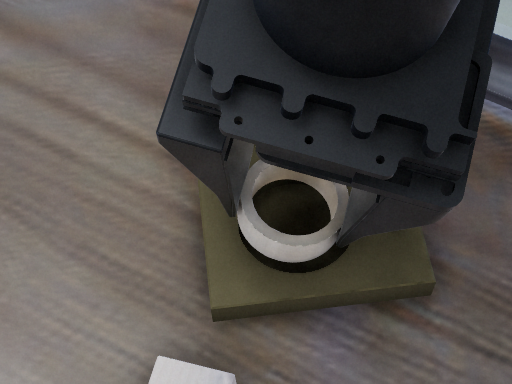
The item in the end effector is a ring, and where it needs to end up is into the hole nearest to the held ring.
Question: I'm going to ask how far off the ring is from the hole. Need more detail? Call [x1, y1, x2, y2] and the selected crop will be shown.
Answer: [190, 100, 420, 330]
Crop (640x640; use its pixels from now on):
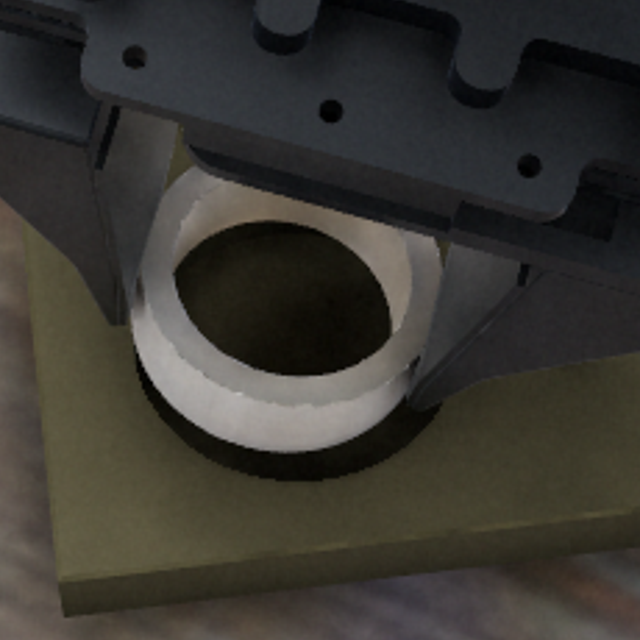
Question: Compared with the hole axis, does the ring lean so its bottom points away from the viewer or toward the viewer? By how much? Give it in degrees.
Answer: 2.1° away
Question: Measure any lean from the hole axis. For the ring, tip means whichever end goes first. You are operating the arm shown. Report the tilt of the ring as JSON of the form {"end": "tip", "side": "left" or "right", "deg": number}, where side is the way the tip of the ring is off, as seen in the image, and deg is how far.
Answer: {"end": "tip", "side": "left", "deg": 7.0}
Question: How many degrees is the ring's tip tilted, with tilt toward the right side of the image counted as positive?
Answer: -7.0°
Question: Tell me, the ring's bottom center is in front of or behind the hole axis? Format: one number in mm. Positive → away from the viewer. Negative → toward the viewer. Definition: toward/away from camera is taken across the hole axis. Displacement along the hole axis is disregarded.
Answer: 0.2
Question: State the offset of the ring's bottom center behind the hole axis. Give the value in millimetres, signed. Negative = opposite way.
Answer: 0.2
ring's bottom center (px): [277, 320]
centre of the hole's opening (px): [295, 336]
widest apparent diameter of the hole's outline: 325 px
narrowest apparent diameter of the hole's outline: 278 px
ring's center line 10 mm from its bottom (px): [287, 286]
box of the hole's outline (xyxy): [133, 202, 457, 480]
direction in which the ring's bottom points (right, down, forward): [-0.10, 0.49, 0.87]
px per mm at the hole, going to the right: 7.0
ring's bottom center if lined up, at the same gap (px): [296, 321]
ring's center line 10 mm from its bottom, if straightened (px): [278, 283]
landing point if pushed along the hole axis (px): [277, 334]
